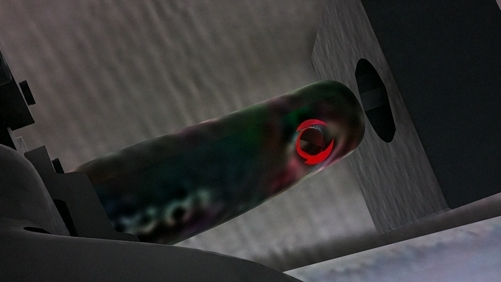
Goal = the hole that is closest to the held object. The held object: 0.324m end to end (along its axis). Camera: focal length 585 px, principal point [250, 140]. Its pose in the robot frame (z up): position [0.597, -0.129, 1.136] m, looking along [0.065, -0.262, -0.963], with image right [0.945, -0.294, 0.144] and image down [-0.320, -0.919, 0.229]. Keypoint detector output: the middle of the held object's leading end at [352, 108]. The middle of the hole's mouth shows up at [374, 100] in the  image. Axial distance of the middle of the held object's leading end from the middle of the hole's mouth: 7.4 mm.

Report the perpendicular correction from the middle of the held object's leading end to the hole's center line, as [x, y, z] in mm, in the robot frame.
[0.0, 0.1, -0.2]
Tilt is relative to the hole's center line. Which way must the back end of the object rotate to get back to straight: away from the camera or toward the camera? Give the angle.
Away from the camera, 9°
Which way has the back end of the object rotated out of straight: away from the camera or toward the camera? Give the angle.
Toward the camera, 9°
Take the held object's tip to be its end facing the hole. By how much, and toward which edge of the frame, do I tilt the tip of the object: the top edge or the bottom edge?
6° toward the bottom edge
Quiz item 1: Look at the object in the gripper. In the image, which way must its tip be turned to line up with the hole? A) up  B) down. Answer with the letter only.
B
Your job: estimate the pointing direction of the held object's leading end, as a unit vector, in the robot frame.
[0.98, 0.05, -0.18]
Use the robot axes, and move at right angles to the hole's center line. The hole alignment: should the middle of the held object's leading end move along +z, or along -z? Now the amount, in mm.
-z, 0.2 mm
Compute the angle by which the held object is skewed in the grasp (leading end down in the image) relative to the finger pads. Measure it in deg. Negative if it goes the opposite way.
-3
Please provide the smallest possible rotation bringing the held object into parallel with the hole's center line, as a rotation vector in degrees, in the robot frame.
[0, -10, -3]
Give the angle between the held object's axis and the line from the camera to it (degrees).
67°
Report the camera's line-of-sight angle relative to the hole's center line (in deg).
74°
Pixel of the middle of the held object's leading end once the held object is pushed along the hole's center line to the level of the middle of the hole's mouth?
[374, 100]
